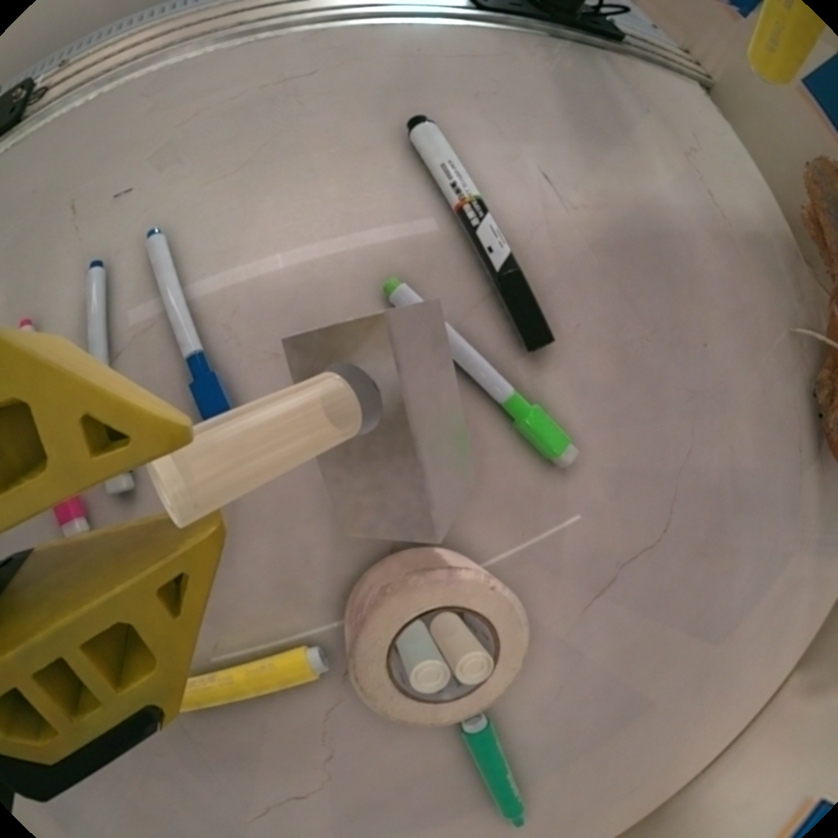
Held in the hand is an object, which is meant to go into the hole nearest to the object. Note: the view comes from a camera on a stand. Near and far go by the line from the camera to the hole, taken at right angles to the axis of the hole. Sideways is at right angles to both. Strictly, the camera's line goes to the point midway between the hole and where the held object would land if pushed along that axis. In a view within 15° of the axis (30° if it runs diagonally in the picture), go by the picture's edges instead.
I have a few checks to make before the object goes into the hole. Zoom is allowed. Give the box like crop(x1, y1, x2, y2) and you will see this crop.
crop(100, 200, 470, 570)
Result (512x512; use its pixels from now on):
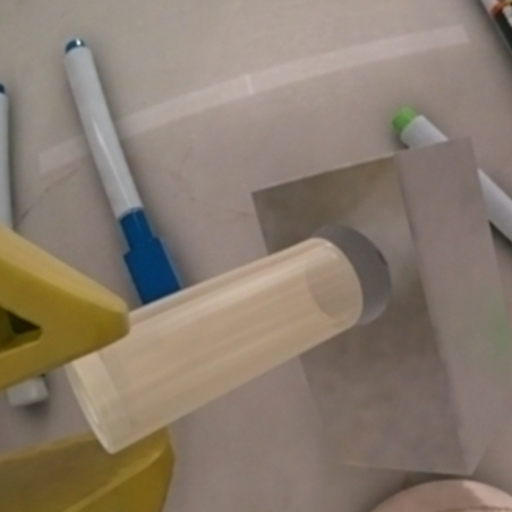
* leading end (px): x=329, y=284
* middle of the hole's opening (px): x=343, y=276
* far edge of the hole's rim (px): x=309, y=296
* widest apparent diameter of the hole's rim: 106 px
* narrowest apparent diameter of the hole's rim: 83 px
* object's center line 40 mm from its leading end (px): x=90, y=396
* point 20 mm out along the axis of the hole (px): x=264, y=324
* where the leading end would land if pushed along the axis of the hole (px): x=343, y=276
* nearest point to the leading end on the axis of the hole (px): x=330, y=284
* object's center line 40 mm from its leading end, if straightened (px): x=124, y=410
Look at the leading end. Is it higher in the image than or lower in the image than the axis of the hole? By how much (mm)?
higher, 0.1 mm
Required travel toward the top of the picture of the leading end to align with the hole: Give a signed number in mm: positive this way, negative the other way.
-0.1
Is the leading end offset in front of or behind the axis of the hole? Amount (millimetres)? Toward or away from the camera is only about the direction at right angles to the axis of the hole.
behind, 0.1 mm
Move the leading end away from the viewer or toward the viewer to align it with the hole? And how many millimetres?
toward, 0.1 mm
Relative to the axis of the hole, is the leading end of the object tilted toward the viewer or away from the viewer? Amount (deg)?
toward, 15°
